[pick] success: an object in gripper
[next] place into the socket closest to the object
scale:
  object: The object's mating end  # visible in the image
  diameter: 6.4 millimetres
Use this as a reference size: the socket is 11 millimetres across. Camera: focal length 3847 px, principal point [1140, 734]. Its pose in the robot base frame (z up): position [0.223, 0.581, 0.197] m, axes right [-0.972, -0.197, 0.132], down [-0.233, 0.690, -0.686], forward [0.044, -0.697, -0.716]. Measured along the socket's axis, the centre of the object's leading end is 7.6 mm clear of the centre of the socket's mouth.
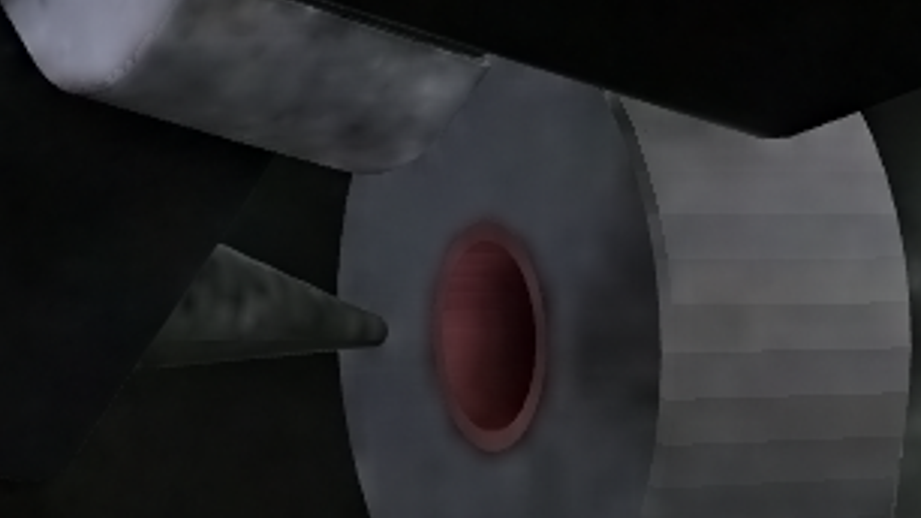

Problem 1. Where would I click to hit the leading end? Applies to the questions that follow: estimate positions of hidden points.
[384, 333]

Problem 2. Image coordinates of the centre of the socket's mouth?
[488, 336]

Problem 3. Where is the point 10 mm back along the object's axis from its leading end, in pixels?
[233, 307]

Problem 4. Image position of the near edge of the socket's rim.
[535, 335]

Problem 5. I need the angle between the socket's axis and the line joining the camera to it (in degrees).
61

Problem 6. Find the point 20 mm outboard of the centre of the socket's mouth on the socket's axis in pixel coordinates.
[163, 342]

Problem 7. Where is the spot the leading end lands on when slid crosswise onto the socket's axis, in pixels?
[369, 338]

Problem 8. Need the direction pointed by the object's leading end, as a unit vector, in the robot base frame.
[-0.64, -0.60, -0.48]

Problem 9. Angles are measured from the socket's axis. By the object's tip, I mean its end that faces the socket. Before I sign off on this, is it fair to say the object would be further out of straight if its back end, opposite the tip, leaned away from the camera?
No

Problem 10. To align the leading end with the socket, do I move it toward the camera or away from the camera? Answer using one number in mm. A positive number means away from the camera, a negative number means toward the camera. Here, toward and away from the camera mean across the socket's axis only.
1.8

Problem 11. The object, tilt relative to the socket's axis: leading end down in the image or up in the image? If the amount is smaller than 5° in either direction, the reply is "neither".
down

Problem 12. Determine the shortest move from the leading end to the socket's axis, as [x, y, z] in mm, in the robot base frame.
[1.1, -0.7, -1.3]

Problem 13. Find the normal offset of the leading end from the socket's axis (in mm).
1.9
